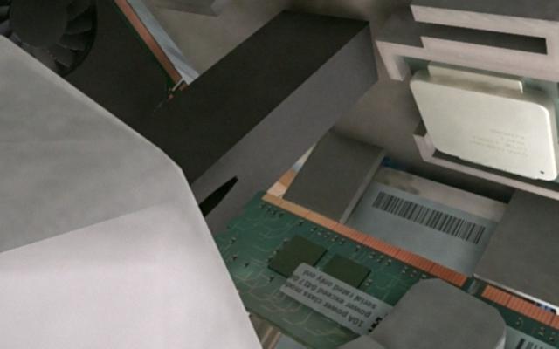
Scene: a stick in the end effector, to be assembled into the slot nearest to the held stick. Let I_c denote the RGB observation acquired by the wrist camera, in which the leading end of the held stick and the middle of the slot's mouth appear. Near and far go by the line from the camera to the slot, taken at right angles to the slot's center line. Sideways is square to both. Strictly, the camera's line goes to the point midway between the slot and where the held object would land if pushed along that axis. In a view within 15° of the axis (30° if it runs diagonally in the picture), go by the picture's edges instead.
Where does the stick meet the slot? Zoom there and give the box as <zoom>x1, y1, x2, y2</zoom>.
<zoom>130, 29, 450, 349</zoom>
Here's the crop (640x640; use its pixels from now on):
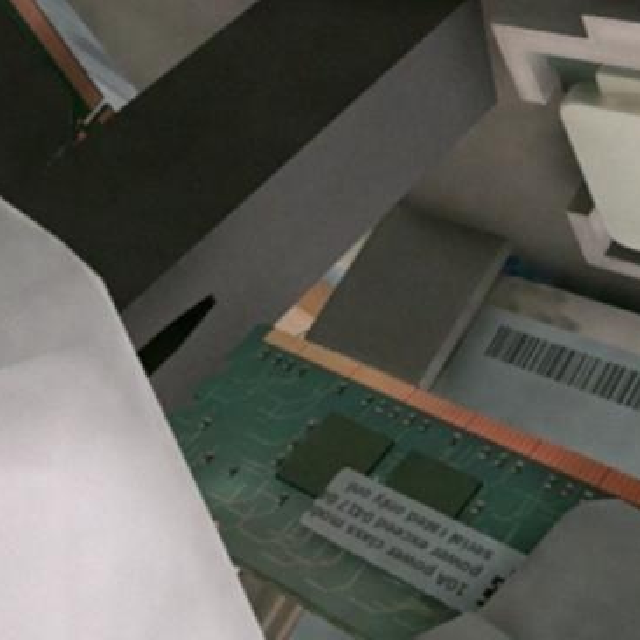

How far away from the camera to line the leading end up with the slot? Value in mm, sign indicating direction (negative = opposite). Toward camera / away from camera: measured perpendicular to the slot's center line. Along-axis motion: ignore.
0.0

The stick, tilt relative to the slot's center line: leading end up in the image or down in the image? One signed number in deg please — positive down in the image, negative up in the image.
-0.8

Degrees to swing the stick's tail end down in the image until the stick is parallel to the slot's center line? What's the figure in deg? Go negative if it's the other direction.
-0.8

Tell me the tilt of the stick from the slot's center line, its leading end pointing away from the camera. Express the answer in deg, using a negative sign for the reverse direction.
-2.9

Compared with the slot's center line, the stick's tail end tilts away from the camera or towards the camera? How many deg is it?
2.9 deg away
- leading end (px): [186, 400]
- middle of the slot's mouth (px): [134, 372]
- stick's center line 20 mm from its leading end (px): [305, 460]
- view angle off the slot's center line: 46.6 deg
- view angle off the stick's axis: 52.3 deg
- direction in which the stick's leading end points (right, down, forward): [-0.76, -0.30, 0.57]
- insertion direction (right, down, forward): [-0.74, -0.27, 0.61]
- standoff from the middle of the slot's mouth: 10.3 mm
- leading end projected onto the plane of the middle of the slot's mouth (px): [133, 375]
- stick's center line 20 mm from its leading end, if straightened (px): [302, 456]
